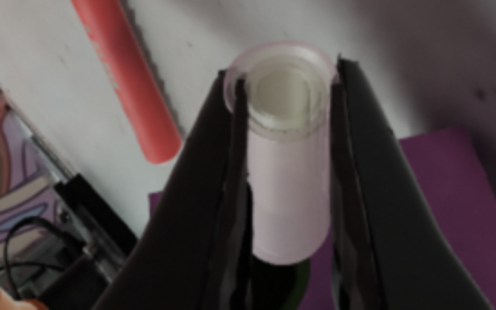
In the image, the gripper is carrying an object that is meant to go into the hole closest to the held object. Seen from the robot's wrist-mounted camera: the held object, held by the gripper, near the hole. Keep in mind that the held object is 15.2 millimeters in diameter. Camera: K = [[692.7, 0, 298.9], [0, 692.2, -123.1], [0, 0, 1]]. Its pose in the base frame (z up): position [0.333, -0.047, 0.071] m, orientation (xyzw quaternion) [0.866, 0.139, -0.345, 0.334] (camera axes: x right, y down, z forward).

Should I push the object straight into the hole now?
No. Swing the object's rear end 2.7° toward the viewer, pivoting on its leading end. Move the object 6.2 mm to the left and 4.2 mm toward the viewer. Then slide it straight in.

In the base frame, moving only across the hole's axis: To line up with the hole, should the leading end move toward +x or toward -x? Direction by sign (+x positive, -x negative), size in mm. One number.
-0.9

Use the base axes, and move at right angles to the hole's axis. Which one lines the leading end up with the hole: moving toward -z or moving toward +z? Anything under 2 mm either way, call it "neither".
+z

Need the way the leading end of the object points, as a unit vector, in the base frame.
[0.03, -1.00, 0.04]

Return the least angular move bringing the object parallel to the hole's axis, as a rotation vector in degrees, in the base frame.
[2, 0, -2]

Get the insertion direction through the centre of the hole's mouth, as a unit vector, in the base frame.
[0.00, -1.00, 0.00]

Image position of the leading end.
(283, 215)

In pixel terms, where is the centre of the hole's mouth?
(248, 265)

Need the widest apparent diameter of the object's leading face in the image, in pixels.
96 px

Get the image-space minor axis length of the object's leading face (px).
93 px

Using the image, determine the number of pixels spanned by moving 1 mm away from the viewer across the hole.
6.6

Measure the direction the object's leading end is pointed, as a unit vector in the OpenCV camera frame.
[-0.01, 0.77, 0.64]

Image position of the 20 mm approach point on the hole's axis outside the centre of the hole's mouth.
(242, 215)

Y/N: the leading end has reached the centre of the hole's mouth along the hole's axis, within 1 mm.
No

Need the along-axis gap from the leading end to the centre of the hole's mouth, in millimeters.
8.2 mm

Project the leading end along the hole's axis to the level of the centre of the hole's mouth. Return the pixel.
(283, 234)

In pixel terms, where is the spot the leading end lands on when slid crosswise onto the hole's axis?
(246, 246)

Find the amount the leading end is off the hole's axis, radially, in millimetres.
7.5 mm
